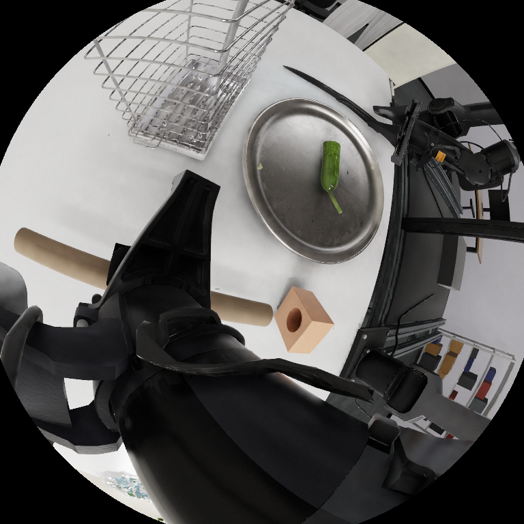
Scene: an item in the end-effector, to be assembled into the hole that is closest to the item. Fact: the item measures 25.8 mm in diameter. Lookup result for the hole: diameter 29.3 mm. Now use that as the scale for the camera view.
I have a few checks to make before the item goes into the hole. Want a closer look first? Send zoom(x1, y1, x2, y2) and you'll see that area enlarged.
zoom(160, 260, 310, 410)
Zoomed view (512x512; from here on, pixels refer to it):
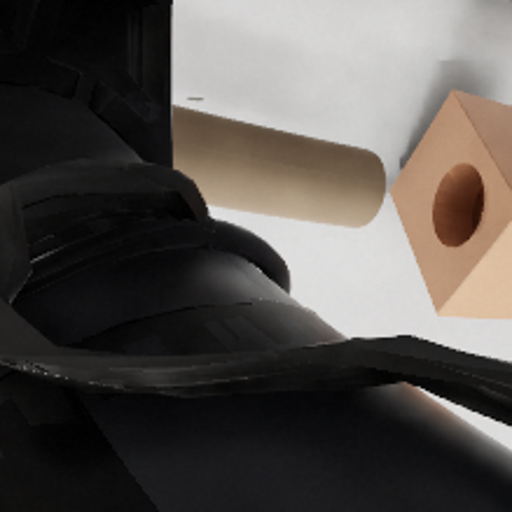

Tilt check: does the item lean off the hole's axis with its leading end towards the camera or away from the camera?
away

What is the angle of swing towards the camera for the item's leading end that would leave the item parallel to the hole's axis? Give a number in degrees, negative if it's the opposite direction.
5.9

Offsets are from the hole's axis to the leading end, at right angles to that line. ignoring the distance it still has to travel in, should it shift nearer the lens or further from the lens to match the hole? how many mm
nearer the lens, 3 mm

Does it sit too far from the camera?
Yes.
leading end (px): (366, 189)
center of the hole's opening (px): (457, 205)
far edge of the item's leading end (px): (346, 185)
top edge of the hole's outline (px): (465, 162)
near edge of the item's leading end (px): (388, 194)
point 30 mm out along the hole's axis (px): (380, 191)
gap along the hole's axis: 33 mm
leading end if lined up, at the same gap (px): (371, 189)
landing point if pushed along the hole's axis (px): (451, 205)
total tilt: 6.1°
